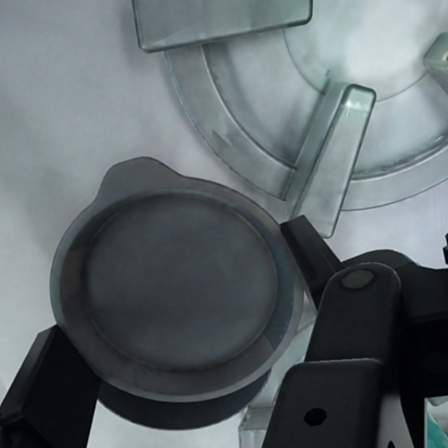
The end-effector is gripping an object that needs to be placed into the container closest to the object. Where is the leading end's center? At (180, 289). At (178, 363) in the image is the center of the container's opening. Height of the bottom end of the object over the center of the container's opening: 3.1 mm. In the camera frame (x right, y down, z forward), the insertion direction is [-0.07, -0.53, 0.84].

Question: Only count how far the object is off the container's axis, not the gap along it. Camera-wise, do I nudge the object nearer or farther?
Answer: farther
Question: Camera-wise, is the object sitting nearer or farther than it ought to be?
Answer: nearer
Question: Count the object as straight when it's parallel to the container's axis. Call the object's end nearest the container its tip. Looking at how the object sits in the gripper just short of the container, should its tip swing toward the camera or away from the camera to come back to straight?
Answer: Its tip should swing 3° toward the camera.
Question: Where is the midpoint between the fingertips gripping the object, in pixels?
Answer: (182, 293)
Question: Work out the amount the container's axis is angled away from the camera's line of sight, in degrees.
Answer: 39°
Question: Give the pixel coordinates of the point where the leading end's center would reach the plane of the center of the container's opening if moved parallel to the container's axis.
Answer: (180, 284)
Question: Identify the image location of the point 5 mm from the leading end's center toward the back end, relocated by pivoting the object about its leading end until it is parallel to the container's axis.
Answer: (180, 299)
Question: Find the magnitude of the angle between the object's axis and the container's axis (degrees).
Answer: 4°
